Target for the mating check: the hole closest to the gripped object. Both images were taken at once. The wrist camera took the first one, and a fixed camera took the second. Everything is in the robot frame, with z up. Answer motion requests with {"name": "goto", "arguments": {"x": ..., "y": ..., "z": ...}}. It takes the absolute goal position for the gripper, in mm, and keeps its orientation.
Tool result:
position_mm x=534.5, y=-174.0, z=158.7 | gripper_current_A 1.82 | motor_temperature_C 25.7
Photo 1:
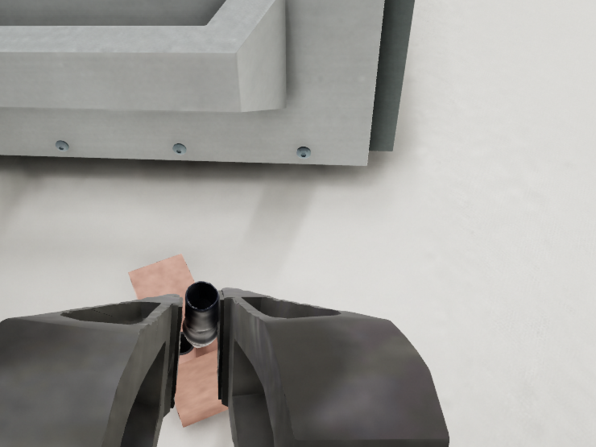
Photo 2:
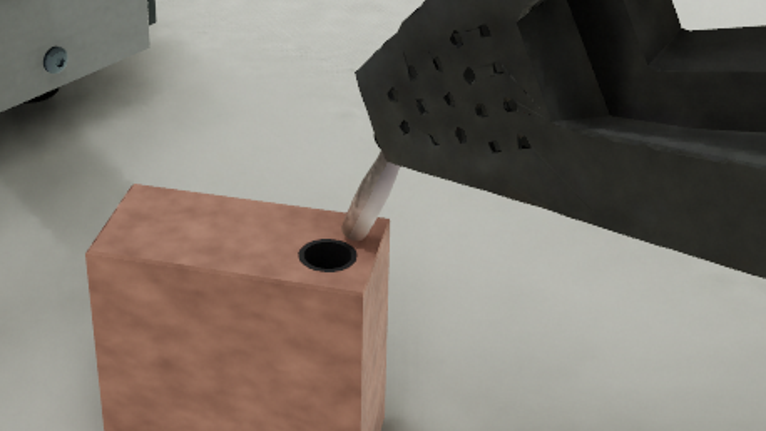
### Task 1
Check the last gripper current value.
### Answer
1.82 A
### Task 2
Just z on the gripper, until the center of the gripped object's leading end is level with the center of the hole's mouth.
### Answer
{"name": "goto", "arguments": {"x": 534.5, "y": -174.0, "z": 157.9}}
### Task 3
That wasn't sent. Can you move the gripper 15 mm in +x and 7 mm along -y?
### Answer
{"name": "goto", "arguments": {"x": 549.5, "y": -181.0, "z": 158.7}}
